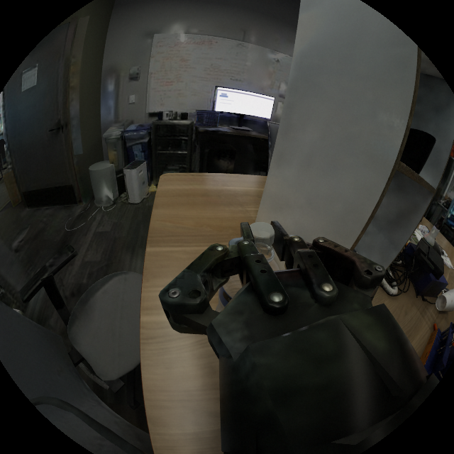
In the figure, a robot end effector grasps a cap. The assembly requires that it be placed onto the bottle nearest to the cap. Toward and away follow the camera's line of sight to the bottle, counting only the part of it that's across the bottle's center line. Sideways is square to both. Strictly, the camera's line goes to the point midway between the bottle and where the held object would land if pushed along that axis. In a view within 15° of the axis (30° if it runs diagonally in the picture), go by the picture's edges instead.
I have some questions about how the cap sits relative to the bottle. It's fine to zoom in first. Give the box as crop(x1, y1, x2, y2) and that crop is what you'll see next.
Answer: crop(210, 200, 310, 300)
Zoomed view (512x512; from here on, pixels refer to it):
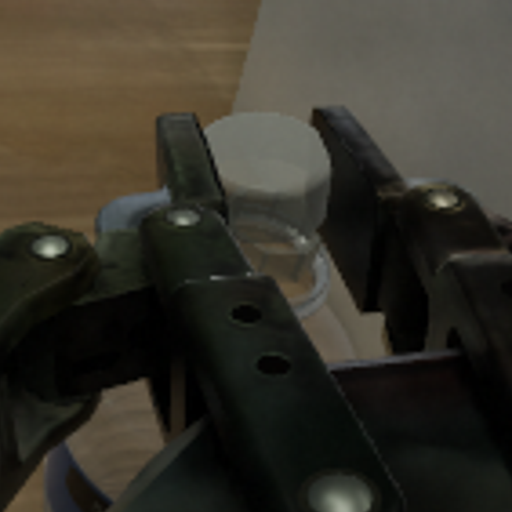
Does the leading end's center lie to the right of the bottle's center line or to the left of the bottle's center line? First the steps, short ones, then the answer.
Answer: Leading end at [259, 198], bottle at [274, 217]
Gap along the axis ≈ 4.0 mm
Pushed straight on, it lands at [253, 215]
Its miss has a component of 20.4 px to the left
Scale that way ≈ 5.38 px/mm
Offset = 20.4 / 5.38 = 3.8 mm
Answer: Left
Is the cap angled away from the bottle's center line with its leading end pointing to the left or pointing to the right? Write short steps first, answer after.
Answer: Leading end at [259, 198]
10 mm back along its center line: [263, 154]
If it were straight, that would be at [273, 155]
The difference has a component of 10.3 px to the left
At about 5.68 px/mm, that's 10.3 / 5.68 = 1.8 mm
Its rear end leans asin(1.8 / 10) = 10° that way, so its leading end points to the right
Answer: Right
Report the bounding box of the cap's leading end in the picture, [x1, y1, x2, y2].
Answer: [189, 157, 328, 244]
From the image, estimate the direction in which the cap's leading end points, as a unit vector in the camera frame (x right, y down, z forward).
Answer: [0.04, 0.82, 0.57]
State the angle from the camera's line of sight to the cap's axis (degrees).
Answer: 52
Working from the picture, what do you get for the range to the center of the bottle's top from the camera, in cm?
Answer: 17.3 cm
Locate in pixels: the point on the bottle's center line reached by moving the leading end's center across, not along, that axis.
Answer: [280, 201]
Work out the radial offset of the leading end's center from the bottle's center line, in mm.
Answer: 4.0
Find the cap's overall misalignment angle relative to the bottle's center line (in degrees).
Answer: 10
